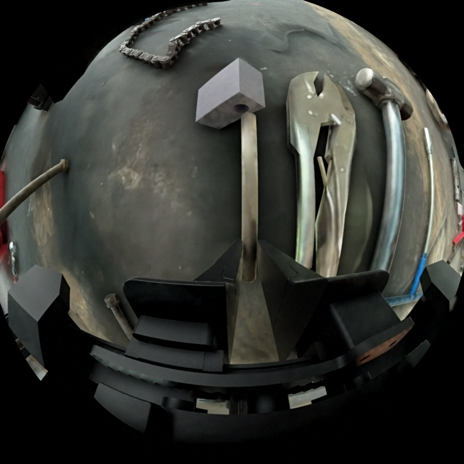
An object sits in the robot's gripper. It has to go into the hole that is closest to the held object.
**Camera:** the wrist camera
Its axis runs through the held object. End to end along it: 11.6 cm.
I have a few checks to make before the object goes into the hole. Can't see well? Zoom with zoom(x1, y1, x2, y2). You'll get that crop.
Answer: zoom(200, 90, 300, 190)
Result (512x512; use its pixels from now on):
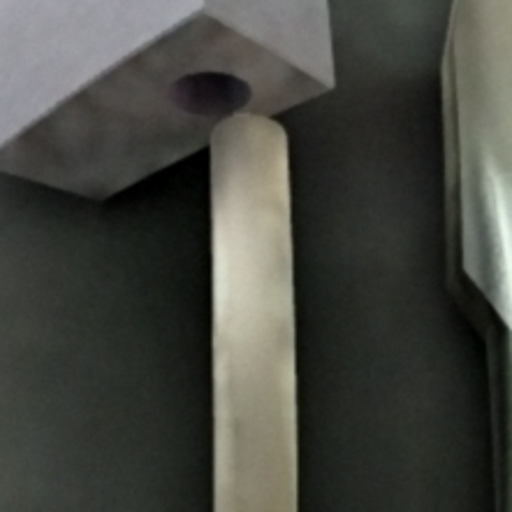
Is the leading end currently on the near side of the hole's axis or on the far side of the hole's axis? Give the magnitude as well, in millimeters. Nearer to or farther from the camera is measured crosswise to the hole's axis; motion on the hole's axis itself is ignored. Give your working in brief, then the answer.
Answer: Leading end at [248, 127], hole at [209, 94]
Gap along the axis ≈ 1.9 mm
Pushed straight in, it lands at [247, 116]
Its miss has a component of 22.6 px to the far side
Scale that way ≈ 3.8 px/mm
Offset = 22.6 / 3.8 = 5.9 mm
So: 5.9 mm to the far side
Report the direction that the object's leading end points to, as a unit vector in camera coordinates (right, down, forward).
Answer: [0.00, -0.99, -0.15]
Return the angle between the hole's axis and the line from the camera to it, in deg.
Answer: 56
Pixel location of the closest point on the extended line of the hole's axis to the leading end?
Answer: [209, 105]
